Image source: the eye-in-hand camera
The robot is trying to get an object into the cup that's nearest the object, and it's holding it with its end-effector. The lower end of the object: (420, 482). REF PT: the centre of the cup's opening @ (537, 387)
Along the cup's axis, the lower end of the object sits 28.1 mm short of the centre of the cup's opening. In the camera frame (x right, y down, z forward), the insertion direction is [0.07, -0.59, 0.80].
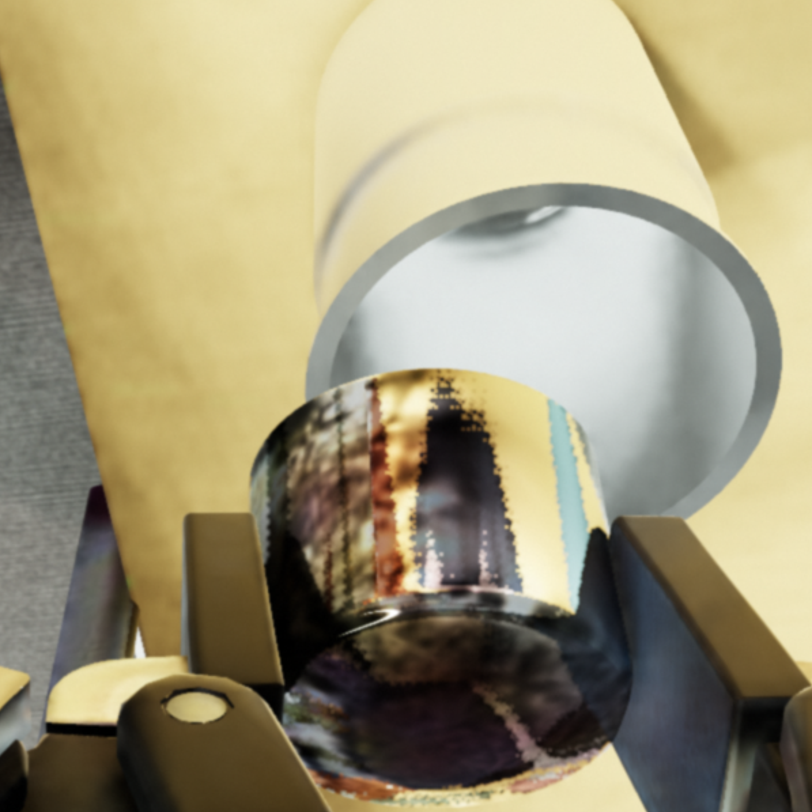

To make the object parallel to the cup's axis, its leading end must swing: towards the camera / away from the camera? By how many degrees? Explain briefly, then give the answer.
If it were straight, the object would be seen about 38° from end-on
It's seen about 49° from end-on
Its tail end leans 49 - 38 = 11° away from the camera, so its leading end points towards the camera
=> 11° away
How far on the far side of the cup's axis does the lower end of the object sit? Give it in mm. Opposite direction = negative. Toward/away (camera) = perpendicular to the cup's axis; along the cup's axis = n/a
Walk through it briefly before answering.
Leading end at (420, 482), cup at (537, 387)
Gap along the axis ≈ 28.1 mm
Pushed straight in, it lands at (406, 343)
Its miss has a component of 64.3 px towards the camera
Scale that way ≈ 6.71 px/mm
Offset = 64.3 / 6.71 = 9.6 mm
=> -9.6
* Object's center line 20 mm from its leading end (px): (432, 631)
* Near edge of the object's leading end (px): (395, 364)
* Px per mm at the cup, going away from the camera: 6.6
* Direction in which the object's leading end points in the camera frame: [0.05, -0.74, 0.67]
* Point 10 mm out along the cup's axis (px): (547, 434)
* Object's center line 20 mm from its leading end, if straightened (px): (432, 604)
